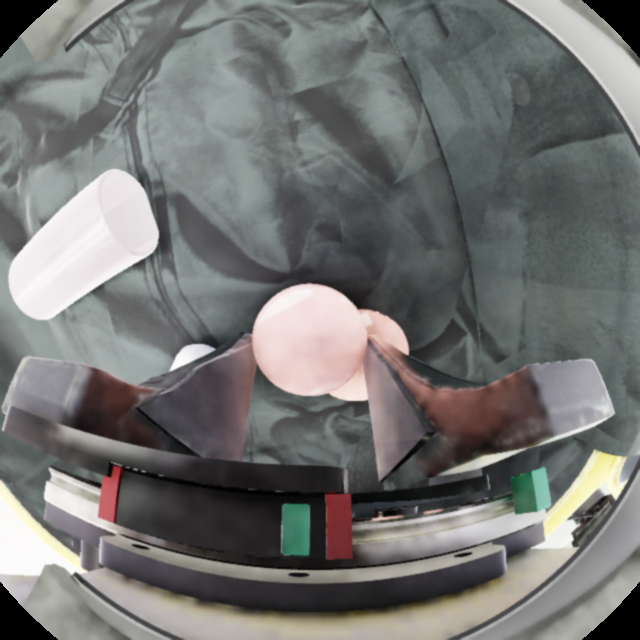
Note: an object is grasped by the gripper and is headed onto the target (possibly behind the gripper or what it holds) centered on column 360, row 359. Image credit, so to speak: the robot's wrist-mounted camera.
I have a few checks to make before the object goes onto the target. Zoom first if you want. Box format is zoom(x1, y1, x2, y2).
zoom(140, 110, 450, 420)
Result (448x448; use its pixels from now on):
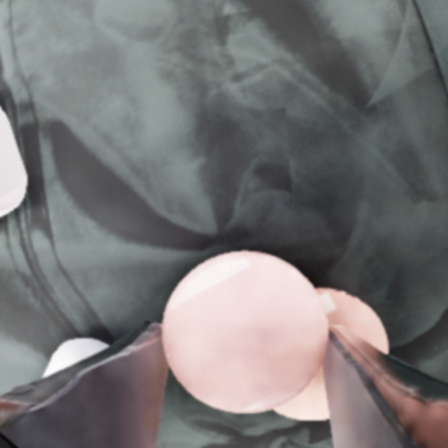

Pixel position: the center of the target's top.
(319, 360)

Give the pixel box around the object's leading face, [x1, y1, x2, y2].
[165, 251, 324, 404]

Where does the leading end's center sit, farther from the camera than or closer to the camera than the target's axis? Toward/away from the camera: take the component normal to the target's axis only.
Closer

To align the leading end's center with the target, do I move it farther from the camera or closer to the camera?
Farther

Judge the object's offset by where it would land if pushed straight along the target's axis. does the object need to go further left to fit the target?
no

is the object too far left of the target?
yes

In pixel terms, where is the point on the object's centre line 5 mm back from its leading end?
(245, 335)

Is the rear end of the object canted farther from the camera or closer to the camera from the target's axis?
Closer

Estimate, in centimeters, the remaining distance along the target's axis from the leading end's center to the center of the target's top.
0.79 cm

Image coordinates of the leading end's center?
(245, 331)

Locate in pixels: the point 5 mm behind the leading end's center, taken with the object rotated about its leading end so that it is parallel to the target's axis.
(245, 337)

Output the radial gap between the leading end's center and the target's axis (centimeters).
3.24 cm
